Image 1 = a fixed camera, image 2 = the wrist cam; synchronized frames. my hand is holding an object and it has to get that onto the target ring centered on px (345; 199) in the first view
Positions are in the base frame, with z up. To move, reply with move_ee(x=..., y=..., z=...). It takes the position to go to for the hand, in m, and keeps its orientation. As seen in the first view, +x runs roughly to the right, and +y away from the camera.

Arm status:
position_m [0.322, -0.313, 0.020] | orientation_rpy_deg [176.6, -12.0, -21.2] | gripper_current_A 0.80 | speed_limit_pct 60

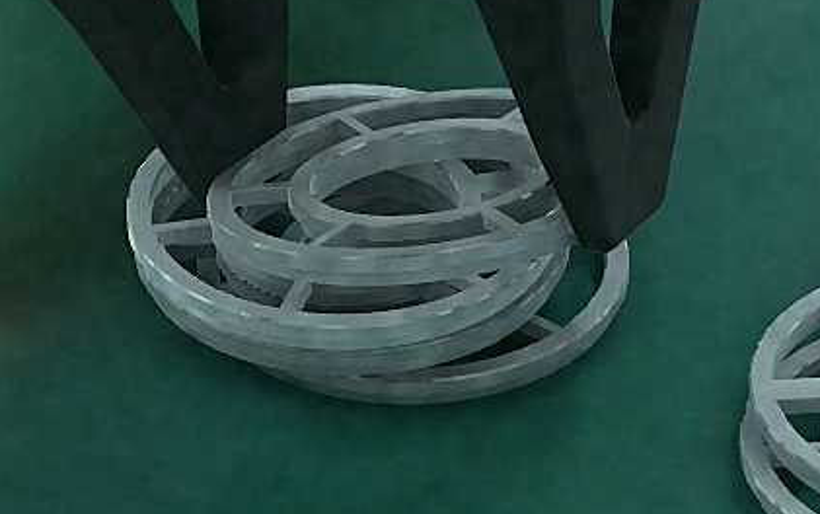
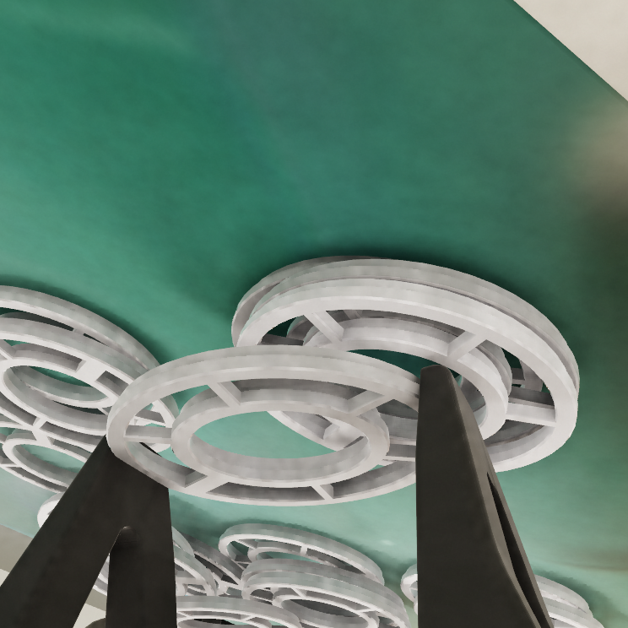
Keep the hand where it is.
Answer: move_ee(x=0.322, y=-0.313, z=0.020)
